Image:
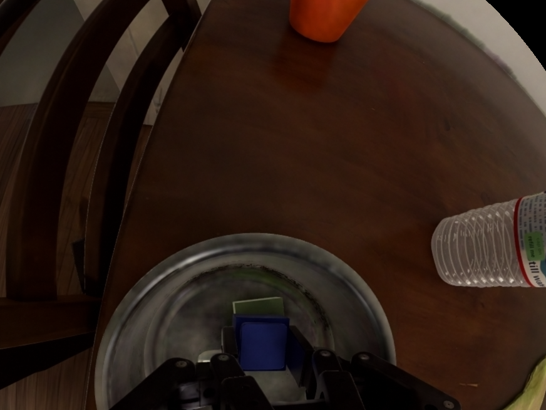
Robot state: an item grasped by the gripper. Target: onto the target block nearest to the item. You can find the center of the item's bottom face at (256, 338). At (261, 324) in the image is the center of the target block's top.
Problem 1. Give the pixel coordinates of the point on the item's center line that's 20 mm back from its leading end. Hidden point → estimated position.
(262, 345)
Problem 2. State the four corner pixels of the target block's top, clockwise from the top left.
(234, 302), (283, 297), (286, 345), (239, 352)
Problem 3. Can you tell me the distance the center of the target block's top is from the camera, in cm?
18.0 cm
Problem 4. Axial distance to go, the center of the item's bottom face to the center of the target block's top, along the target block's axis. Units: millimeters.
Can't tell exactly from nearly end-on: roughly 0 to 4 mm. A look from the side would help.
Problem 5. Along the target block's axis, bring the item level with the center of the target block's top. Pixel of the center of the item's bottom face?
(255, 338)
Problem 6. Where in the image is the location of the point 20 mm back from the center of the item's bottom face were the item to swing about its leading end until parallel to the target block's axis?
(261, 345)
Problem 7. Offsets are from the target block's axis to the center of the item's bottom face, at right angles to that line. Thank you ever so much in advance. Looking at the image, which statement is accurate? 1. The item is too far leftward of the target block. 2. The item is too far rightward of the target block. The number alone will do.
1
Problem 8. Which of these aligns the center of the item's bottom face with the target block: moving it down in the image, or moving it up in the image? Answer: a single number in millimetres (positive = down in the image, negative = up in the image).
-8.7
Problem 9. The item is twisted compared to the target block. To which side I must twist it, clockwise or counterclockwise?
Counterclockwise
